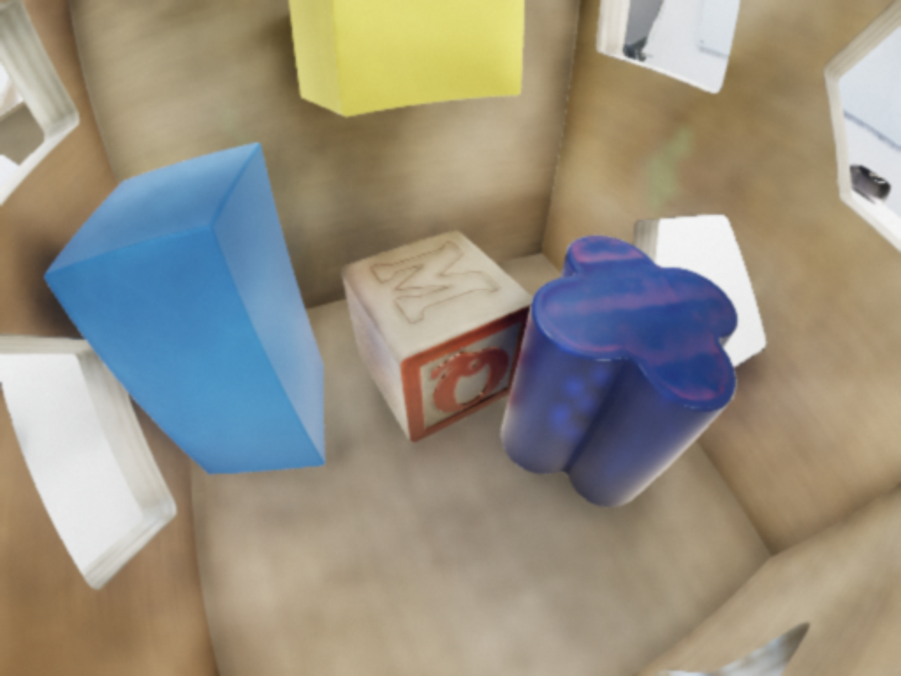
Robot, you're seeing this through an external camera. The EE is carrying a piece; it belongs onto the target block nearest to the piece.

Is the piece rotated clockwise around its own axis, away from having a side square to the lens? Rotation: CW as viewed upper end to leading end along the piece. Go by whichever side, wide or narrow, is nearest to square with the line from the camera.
No
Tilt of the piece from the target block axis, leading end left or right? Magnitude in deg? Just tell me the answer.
Right, 1°
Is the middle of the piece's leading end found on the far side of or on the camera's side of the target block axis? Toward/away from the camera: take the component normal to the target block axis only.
Far side
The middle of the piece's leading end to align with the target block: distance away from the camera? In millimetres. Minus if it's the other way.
-11.7
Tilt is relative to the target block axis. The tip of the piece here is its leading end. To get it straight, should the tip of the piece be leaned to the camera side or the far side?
Lean it 3° to the far side.
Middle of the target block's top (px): (434, 280)
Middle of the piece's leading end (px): (400, 91)
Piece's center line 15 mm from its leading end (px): (396, 11)
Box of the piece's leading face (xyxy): [300, 77, 522, 118]
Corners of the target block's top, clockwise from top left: (338, 264), (457, 226), (541, 301), (400, 362)
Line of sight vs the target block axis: 51°
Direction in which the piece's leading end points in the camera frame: [0.01, 0.71, 0.70]
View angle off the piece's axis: 82°
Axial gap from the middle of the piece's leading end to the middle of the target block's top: 34.7 mm
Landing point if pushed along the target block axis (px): (408, 248)
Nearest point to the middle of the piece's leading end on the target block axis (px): (433, 105)
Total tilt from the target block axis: 4°
